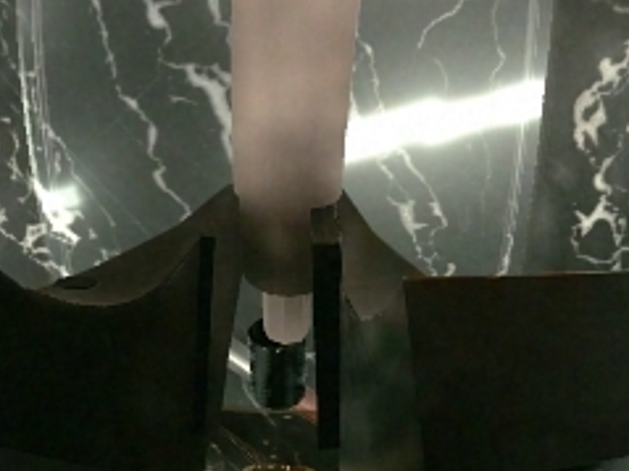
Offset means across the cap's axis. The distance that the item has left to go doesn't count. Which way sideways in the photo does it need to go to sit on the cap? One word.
left
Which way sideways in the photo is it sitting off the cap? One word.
right
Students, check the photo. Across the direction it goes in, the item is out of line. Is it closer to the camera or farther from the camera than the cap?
Closer
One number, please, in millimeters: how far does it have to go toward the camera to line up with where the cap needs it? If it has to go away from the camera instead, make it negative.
-3.2 mm
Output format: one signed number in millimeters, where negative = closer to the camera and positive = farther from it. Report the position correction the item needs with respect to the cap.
3.2
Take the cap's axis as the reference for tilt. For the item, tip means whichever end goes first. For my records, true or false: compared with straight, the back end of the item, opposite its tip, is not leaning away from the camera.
True
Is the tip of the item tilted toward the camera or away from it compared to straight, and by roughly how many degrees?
Away from the camera, 10°
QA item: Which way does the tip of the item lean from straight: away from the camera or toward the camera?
The tip leans 10° away from the camera.
